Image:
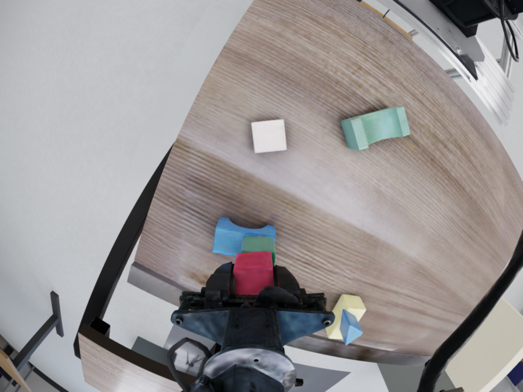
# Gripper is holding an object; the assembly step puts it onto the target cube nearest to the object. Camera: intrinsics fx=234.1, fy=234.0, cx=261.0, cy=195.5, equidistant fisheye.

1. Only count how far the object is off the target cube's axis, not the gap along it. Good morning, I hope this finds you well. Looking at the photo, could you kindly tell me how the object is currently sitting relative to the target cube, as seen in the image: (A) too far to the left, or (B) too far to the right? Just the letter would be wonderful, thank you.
A
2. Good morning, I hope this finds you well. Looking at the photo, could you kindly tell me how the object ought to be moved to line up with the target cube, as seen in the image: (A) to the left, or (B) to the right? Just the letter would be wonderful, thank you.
B
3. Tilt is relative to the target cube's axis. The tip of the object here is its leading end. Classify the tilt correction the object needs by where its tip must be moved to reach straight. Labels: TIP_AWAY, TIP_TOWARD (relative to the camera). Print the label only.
TIP_TOWARD
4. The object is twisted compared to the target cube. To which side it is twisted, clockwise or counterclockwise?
Counterclockwise
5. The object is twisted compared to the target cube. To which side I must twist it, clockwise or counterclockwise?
Clockwise
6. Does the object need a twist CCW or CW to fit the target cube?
It needs a 6.5° twist CW.
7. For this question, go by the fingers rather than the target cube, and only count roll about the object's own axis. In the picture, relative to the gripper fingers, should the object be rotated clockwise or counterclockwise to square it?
It should be rotated clockwise.
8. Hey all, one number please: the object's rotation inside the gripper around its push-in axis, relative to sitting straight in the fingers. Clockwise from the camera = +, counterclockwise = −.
-5.5°
